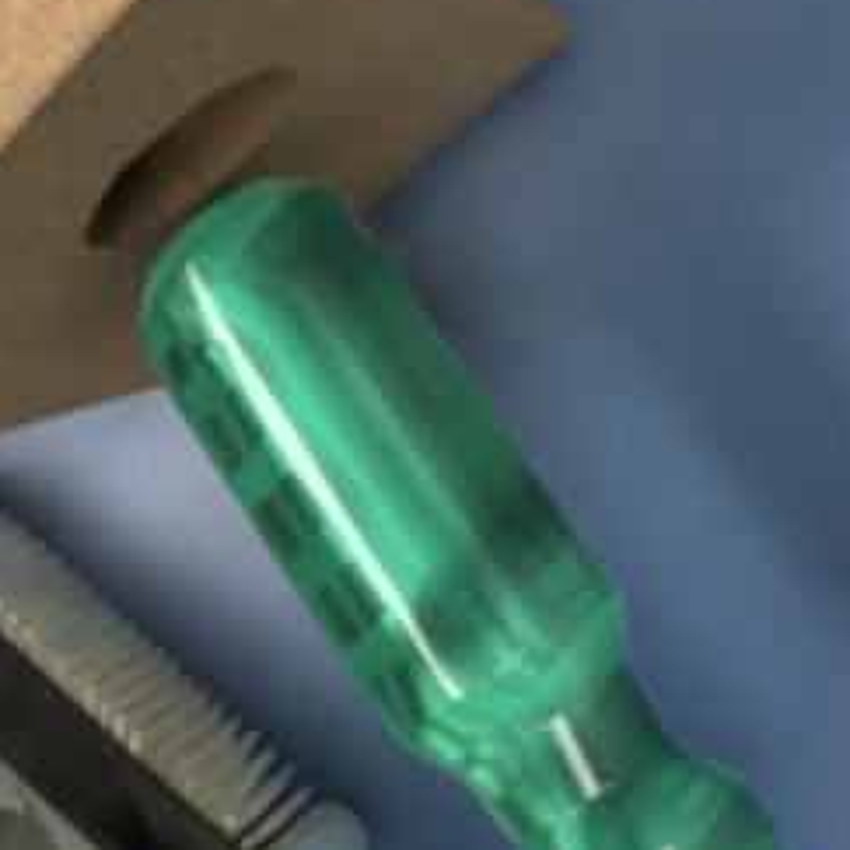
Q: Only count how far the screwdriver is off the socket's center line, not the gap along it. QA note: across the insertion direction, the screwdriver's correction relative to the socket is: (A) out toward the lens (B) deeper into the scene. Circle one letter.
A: A
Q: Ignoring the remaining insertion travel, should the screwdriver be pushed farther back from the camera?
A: No.
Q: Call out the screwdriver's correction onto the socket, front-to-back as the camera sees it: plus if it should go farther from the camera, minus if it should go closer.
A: -9.1 mm
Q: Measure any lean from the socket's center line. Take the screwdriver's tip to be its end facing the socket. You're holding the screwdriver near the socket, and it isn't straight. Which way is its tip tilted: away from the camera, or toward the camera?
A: away
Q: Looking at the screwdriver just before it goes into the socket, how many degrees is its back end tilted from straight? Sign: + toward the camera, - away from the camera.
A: +4°
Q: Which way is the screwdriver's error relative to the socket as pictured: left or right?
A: Left
